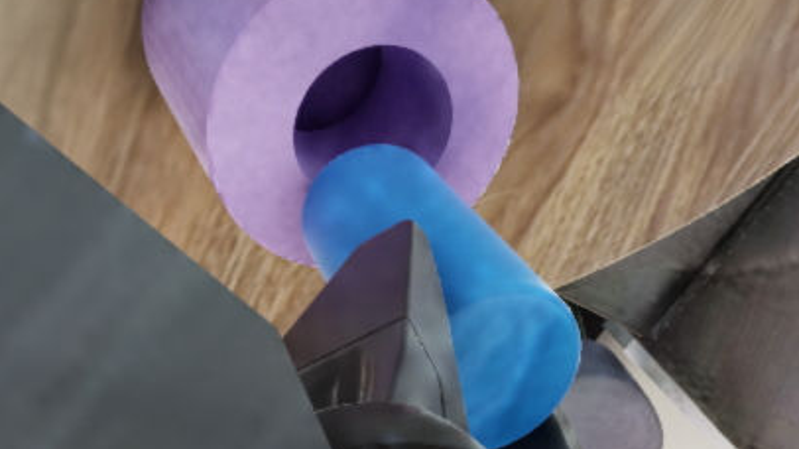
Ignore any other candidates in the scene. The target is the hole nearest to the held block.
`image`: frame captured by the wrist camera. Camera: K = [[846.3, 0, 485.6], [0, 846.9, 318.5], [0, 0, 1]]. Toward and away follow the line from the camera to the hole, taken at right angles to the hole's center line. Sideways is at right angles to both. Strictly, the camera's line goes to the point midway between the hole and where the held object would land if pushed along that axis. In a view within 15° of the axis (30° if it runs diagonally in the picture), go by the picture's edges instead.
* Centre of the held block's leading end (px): [373, 213]
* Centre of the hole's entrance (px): [376, 130]
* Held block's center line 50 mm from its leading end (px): [469, 343]
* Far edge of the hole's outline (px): [419, 184]
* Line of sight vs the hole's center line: 34.2°
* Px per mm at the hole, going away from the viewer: 4.4
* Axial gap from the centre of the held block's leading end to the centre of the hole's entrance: 4.4 mm
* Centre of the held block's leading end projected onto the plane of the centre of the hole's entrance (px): [364, 203]

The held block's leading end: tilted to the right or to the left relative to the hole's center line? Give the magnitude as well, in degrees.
Right, 0.4°

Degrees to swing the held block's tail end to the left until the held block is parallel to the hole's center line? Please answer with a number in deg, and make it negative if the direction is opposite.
-0.4

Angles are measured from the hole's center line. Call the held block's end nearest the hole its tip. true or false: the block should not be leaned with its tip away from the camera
true

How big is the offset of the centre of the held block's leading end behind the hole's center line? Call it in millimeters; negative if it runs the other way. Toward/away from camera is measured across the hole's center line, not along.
11.5

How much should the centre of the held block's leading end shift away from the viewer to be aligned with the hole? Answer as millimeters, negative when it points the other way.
-11.5

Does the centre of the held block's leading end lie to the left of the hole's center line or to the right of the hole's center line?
Left

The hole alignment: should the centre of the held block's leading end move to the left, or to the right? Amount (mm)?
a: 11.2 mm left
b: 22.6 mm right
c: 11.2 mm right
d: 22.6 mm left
c
